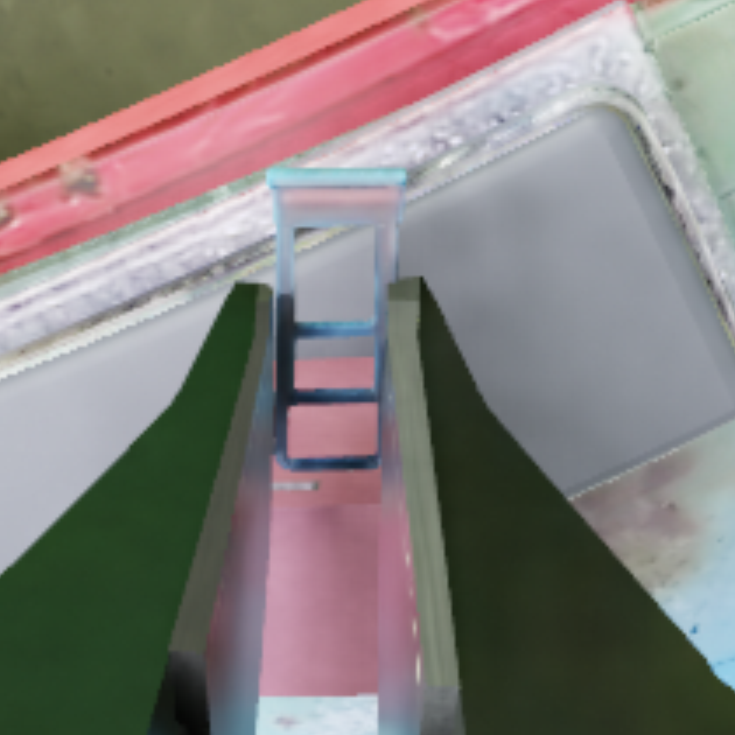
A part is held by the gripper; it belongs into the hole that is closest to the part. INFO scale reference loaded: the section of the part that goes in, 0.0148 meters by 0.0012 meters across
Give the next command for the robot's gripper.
Swing the part's back end 3.9 deg left and 2.6 deg to the near side, pivoting on its leading end. Turn it 2.6 deg clockwise, as seen from its back end. Move the part 10 mm left and 17 mm to the far side. Then push it straight in.
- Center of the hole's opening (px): (259,486)
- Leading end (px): (330,469)
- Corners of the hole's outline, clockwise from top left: (207,482), (313,481), (312,490), (205,490)
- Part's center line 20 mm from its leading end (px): (334,336)
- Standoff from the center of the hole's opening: 15 mm
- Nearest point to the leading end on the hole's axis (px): (252,405)
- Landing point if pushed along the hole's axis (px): (335,554)
